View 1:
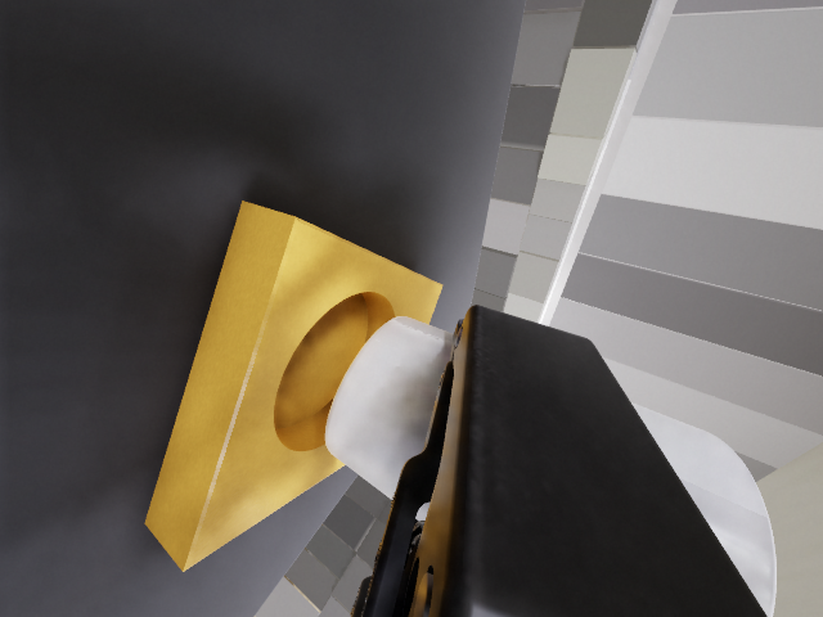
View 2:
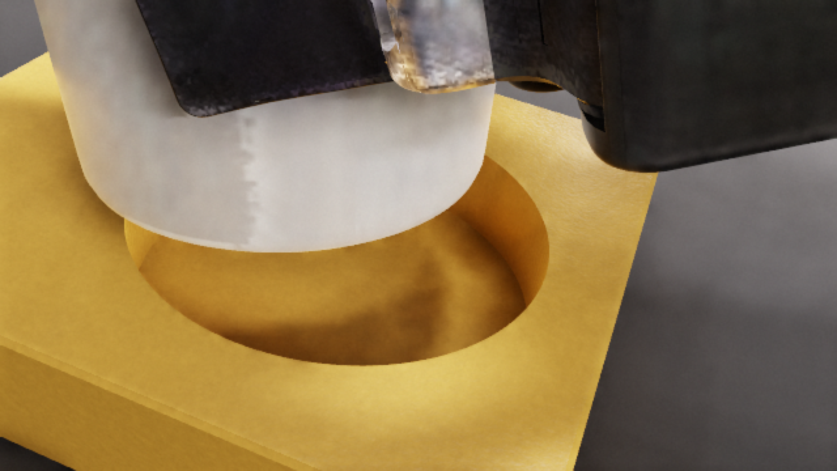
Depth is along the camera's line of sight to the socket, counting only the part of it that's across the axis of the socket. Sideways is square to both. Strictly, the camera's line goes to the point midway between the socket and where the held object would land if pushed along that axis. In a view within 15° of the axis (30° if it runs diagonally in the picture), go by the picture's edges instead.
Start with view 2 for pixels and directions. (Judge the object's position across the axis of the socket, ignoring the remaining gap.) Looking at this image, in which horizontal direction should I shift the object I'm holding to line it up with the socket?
To the right.

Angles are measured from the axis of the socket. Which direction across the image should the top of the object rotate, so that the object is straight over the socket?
Right

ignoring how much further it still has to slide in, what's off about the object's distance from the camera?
it's too far

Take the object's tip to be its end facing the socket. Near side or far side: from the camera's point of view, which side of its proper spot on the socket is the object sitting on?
Far side

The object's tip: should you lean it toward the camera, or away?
away

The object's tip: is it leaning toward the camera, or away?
toward

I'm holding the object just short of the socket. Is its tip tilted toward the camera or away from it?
Toward the camera.
